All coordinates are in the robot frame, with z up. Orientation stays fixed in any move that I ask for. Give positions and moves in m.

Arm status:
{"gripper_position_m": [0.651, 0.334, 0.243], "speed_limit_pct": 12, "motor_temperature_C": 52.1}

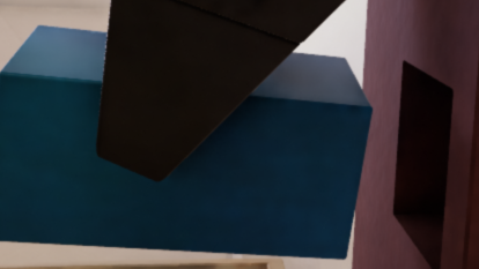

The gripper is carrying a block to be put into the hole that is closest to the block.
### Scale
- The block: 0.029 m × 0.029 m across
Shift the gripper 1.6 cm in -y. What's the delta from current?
[0.000, -0.016, 0.000]
